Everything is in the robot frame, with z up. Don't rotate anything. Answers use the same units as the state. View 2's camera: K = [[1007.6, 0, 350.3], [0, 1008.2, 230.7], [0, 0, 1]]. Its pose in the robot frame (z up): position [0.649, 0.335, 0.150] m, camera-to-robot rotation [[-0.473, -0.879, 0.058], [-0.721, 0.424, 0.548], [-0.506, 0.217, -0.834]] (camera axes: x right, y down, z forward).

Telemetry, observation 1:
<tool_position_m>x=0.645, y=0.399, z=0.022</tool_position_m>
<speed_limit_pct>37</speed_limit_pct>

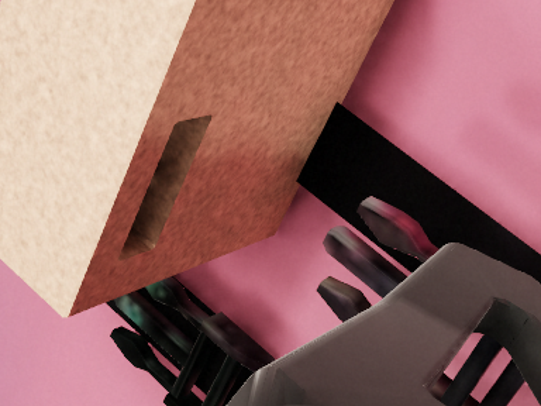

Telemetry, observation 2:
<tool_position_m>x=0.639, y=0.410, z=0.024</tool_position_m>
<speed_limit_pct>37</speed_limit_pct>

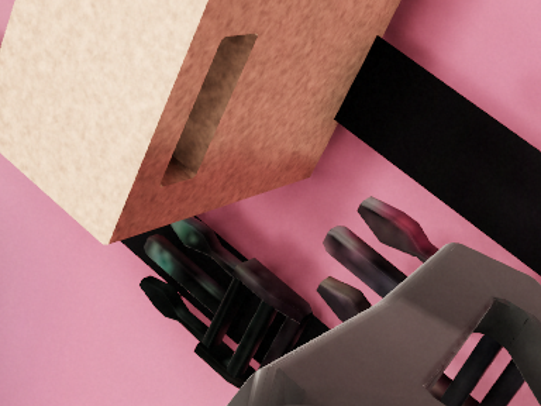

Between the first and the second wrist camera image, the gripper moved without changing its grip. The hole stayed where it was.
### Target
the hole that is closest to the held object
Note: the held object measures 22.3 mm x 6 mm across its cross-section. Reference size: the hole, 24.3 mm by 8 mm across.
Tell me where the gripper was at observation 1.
x=0.645, y=0.399, z=0.022
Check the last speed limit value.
37%
